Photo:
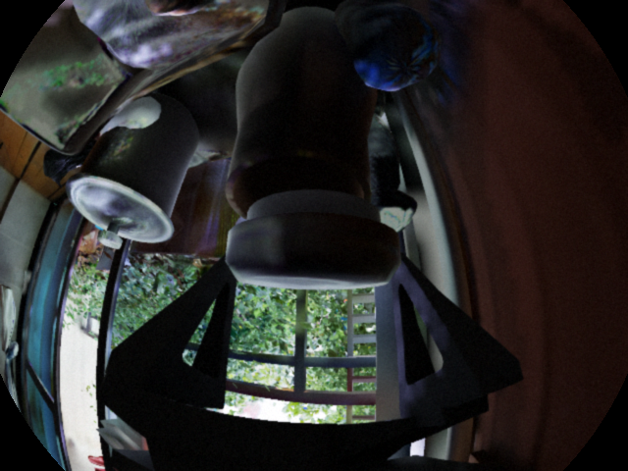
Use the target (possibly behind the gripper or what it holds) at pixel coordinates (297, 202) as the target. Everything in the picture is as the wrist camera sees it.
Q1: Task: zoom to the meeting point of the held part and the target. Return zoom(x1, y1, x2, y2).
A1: zoom(140, 110, 470, 440)
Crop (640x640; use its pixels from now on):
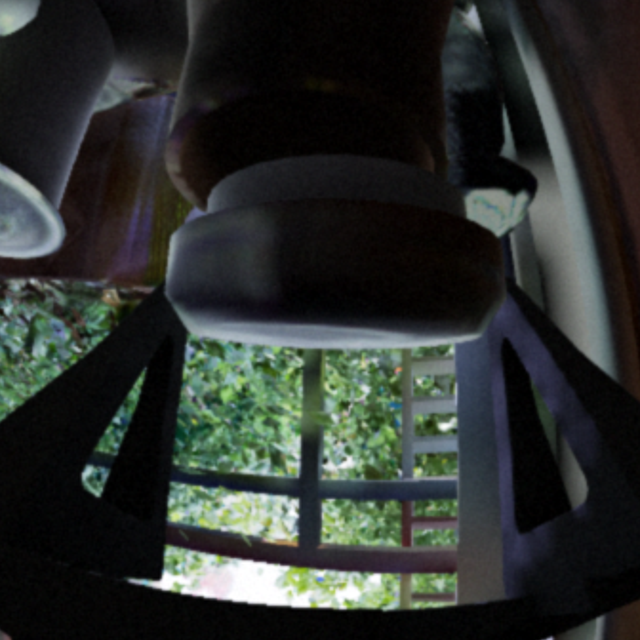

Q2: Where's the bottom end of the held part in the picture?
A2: [336, 214]

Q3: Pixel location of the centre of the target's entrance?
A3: [305, 179]

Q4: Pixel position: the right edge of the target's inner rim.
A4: [431, 186]

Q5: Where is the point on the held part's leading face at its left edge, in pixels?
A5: [211, 211]

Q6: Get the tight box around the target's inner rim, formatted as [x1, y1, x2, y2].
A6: [179, 89, 433, 236]

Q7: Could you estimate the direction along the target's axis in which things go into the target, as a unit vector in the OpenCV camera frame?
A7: [0.02, -0.90, 0.43]

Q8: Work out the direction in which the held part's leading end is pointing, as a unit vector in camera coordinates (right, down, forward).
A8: [0.02, -0.96, 0.29]

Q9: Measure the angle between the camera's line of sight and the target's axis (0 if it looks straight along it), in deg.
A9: 57

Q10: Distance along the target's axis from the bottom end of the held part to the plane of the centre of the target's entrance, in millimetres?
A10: 13.4 mm

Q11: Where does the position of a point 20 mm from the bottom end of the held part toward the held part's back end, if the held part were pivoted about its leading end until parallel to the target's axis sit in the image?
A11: [335, 287]

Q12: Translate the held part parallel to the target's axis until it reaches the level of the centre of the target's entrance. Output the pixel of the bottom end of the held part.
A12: [337, 171]

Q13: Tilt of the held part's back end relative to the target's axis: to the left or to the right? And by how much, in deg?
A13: 1 degree right

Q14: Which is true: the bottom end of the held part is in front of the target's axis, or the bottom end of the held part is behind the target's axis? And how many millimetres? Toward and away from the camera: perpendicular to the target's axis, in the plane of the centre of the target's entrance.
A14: 4.7 mm in front

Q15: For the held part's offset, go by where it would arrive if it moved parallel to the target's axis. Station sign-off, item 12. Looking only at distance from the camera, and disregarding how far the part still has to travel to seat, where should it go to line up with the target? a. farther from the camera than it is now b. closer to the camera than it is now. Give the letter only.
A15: a

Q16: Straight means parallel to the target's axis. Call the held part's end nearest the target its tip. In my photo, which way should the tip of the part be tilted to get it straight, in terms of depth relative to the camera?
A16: Away from the camera

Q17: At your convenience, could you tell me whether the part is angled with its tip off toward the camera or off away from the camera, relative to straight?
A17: Toward

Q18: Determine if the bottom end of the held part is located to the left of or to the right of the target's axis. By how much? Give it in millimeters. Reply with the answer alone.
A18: 8.8 mm right

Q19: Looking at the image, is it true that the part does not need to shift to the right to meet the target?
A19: Yes
